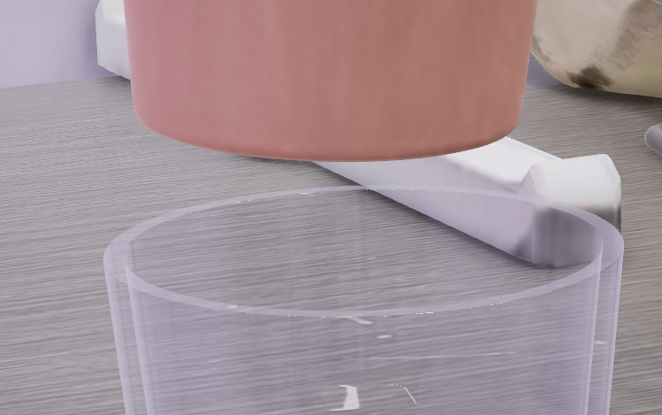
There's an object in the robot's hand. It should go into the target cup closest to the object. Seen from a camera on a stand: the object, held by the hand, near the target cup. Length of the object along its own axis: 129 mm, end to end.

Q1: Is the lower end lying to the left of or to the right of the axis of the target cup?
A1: left
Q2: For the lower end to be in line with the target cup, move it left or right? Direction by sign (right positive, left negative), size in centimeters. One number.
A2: 0.51
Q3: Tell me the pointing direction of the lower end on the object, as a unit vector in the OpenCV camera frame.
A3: [-0.02, 0.96, 0.26]
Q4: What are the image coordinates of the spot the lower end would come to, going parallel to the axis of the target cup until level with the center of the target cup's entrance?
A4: x=330, y=248
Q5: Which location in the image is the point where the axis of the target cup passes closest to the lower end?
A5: x=358, y=123
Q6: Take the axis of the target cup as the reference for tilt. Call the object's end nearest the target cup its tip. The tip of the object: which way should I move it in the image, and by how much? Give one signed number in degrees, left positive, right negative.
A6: -3°
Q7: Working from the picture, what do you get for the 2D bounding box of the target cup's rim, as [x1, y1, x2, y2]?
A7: [126, 189, 602, 310]
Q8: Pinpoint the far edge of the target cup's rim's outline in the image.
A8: x=359, y=189
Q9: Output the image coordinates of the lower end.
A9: x=326, y=126
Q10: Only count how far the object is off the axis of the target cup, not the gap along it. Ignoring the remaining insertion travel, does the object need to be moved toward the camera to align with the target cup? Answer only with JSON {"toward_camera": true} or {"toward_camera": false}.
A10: {"toward_camera": false}
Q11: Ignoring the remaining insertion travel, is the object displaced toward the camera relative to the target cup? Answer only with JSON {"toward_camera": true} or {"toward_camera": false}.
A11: {"toward_camera": true}
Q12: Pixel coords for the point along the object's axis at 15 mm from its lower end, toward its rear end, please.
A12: x=329, y=32
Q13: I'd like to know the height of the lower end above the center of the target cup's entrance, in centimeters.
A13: 2.00 cm
